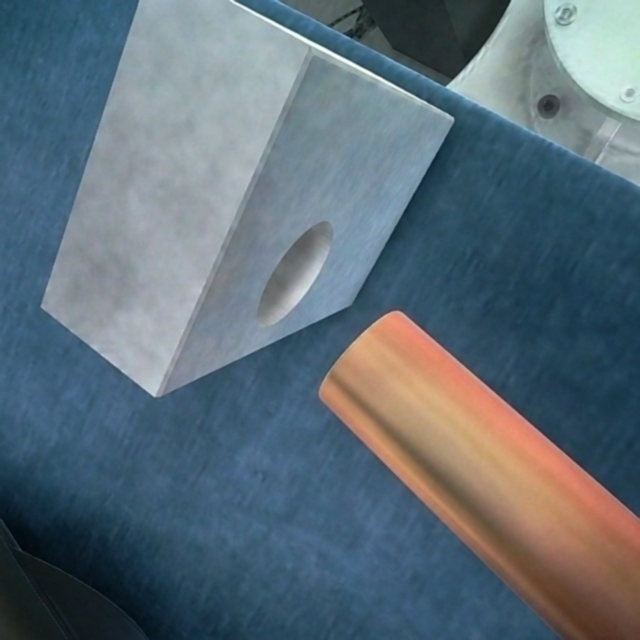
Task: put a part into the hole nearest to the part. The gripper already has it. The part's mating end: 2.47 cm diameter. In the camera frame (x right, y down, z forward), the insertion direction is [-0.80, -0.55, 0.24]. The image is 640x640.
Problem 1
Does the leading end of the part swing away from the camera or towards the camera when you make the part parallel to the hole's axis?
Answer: Towards

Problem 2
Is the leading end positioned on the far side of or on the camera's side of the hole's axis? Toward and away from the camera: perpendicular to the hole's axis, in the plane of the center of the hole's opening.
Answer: Far side

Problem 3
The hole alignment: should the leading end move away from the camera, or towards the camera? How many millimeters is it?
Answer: 3.9 mm towards

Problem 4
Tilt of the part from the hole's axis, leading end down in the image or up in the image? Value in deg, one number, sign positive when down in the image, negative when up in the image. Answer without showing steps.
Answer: -8

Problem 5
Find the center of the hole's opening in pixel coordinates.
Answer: [296, 275]

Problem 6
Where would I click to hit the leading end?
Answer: [358, 353]

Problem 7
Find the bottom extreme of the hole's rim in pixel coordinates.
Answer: [262, 326]

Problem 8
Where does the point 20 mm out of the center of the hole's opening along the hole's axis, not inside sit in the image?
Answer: [376, 328]

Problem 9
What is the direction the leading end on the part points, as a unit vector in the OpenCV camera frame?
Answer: [-0.70, -0.66, 0.28]

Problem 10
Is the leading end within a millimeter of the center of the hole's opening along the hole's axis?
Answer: No

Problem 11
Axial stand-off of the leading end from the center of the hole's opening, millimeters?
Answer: 19.3 mm

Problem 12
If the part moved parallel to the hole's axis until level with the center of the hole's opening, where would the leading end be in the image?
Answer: [285, 302]

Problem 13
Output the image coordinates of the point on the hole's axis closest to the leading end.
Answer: [373, 326]
